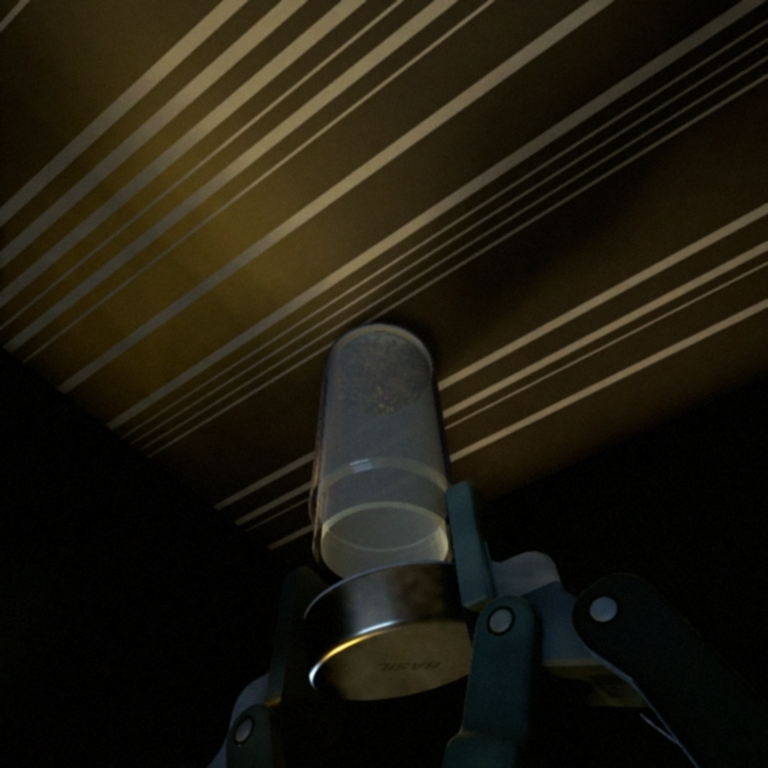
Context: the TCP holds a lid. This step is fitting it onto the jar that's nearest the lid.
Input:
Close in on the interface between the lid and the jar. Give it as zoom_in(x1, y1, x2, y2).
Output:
zoom_in(210, 410, 550, 750)
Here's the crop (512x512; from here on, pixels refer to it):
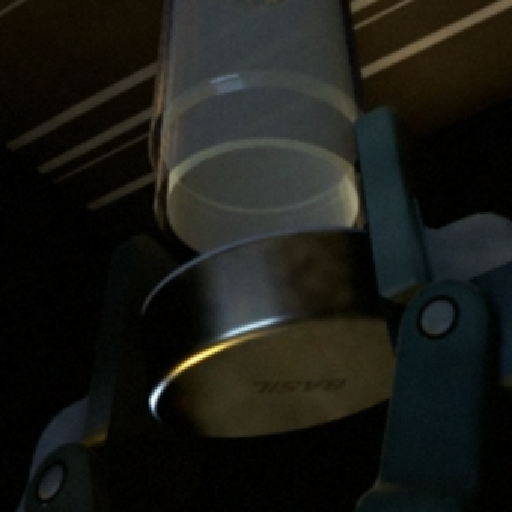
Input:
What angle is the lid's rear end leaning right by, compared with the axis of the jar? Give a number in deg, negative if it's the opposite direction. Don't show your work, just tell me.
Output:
+8.7
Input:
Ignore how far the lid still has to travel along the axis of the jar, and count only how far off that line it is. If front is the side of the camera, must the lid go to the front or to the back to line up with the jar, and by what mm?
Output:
To the back, 4.9 mm.
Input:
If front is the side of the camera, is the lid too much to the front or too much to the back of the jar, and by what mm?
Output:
Too much to the front, 4.9 mm.
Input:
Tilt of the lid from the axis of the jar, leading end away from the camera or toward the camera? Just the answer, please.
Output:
toward
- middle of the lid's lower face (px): (279, 296)
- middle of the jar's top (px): (261, 158)
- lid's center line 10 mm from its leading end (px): (292, 359)
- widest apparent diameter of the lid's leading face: 279 px
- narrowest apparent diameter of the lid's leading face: 118 px
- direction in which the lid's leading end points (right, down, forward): [-0.18, -0.70, 0.69]
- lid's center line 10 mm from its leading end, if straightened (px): (282, 356)
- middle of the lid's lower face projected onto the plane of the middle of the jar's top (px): (273, 141)
